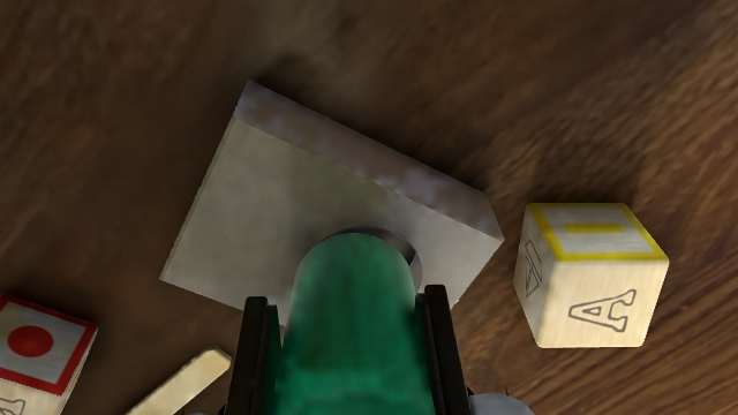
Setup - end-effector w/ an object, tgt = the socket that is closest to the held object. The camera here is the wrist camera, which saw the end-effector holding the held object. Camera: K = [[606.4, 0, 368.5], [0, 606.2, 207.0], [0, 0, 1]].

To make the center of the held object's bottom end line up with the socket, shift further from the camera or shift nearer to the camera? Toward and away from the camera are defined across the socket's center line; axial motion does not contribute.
further

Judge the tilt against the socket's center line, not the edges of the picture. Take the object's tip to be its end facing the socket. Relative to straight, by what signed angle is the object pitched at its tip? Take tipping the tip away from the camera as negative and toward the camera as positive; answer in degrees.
-9°

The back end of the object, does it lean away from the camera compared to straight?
No

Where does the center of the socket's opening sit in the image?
[363, 276]

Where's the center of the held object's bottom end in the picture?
[353, 285]

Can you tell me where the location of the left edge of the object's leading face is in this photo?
[294, 287]

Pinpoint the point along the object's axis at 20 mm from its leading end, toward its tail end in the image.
[354, 330]

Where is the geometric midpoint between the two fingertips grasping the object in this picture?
[354, 333]

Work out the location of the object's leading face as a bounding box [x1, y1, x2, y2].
[294, 231, 412, 335]

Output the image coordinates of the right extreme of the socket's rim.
[422, 274]

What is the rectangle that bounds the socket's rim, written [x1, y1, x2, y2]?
[304, 226, 422, 321]

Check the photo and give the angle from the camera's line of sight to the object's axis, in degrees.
29

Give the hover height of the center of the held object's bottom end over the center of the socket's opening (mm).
5.8

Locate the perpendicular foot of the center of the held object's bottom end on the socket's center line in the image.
[364, 290]

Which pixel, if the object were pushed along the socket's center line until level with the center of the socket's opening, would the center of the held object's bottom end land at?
[353, 271]
